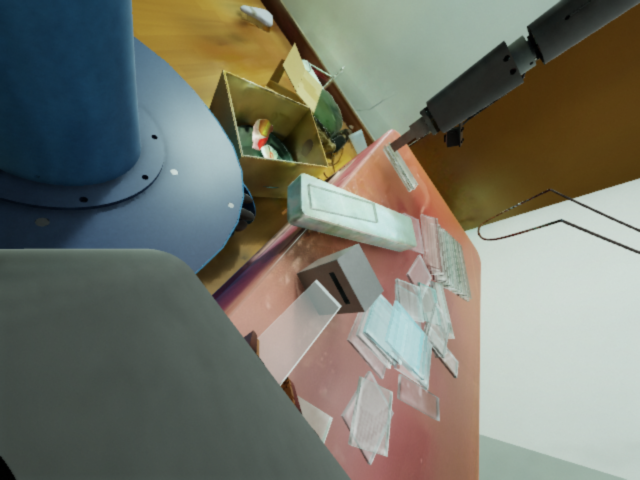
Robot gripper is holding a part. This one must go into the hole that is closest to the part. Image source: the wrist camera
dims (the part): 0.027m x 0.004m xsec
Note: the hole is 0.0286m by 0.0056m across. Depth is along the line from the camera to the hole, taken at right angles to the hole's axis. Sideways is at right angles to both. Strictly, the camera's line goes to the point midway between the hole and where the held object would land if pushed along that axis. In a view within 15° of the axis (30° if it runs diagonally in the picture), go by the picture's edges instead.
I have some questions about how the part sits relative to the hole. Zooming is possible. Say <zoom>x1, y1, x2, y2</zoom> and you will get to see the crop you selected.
<zoom>230, 230, 400, 400</zoom>
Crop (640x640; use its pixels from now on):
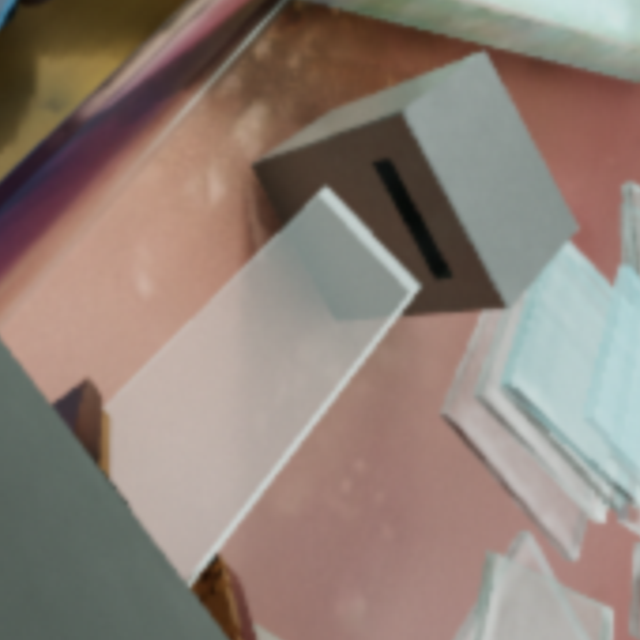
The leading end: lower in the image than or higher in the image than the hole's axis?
higher
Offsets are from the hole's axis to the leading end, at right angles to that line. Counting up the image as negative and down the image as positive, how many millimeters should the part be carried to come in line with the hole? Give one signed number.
+3 mm
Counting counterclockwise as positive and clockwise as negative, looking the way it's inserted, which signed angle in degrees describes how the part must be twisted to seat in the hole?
-16°
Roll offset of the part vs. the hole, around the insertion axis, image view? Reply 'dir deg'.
ccw 16
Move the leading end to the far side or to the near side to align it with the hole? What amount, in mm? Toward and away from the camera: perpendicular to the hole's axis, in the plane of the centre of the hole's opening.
0 mm
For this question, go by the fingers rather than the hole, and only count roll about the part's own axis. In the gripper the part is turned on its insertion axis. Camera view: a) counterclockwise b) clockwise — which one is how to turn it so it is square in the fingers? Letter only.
b
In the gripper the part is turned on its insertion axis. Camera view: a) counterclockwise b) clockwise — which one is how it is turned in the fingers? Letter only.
a
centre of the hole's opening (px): (412, 219)
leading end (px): (368, 239)
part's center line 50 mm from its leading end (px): (197, 433)
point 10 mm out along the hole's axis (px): (384, 245)
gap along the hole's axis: 12 mm
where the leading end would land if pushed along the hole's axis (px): (403, 209)
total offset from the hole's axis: 3 mm
